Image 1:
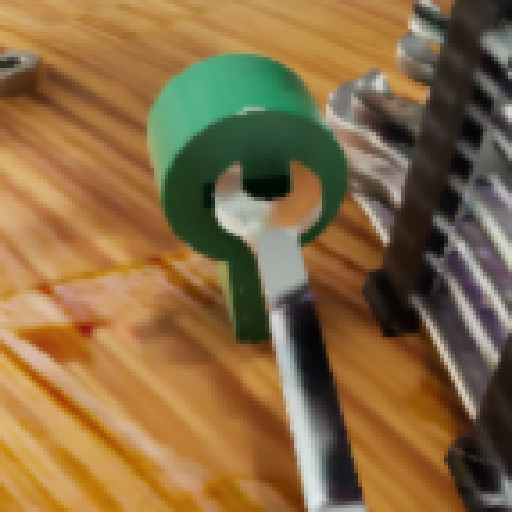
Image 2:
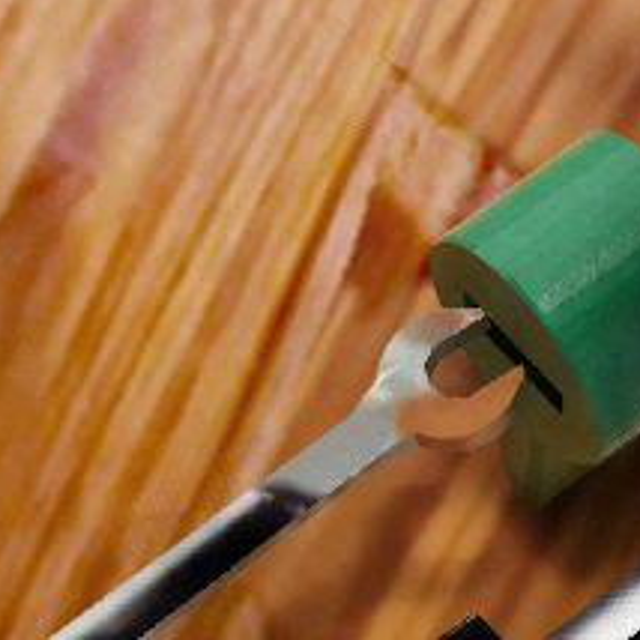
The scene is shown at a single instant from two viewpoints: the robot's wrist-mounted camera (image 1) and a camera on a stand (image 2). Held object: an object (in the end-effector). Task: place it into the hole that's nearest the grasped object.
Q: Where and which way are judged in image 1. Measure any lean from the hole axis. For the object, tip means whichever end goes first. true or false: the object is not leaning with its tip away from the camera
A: true
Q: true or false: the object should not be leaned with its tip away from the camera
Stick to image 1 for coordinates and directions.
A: false
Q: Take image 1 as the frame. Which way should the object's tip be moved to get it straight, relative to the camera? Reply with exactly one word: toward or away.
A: away
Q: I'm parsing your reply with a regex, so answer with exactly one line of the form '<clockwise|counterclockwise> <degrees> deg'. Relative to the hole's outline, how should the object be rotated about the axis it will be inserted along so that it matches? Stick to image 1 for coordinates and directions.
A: clockwise 3.1 deg
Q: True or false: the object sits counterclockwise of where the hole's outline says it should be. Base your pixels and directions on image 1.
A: True.
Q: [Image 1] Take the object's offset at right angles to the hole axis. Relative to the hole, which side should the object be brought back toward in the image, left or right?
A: Left
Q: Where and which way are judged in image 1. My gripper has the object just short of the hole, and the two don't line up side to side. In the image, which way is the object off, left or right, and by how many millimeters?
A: Right, 2.3 mm
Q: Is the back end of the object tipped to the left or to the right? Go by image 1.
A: left
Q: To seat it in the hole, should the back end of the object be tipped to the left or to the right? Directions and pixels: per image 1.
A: right
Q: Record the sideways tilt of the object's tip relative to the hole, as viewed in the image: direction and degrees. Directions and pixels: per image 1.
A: Right, 6.1°
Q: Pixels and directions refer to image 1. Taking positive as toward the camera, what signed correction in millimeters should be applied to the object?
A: -4.8 mm
